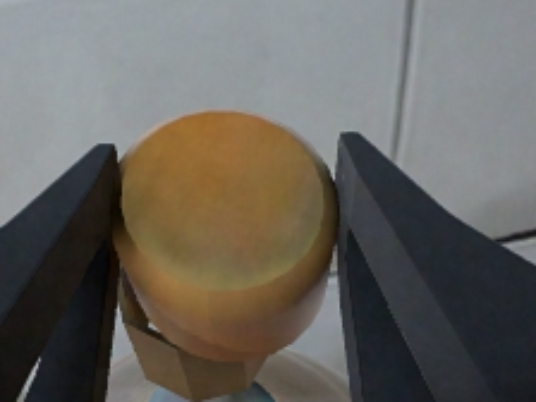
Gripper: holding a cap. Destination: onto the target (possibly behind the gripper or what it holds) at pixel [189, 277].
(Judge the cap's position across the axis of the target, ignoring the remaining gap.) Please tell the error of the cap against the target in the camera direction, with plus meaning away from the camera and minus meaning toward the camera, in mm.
-2.0 mm
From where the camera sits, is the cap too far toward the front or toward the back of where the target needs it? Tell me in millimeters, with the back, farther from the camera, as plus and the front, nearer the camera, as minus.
-2.0 mm
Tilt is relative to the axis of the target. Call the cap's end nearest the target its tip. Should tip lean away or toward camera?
toward
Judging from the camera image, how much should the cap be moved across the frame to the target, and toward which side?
7.3 mm toward the left
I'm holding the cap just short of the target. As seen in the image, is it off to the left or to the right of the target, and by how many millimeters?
To the right, 7.3 mm
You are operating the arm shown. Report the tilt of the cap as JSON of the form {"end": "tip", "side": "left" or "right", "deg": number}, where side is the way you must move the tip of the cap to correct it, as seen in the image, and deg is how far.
{"end": "tip", "side": "right", "deg": 3.3}
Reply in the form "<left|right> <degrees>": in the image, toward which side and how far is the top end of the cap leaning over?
right 3.3
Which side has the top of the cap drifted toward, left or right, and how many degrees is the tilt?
Right, 3.3°
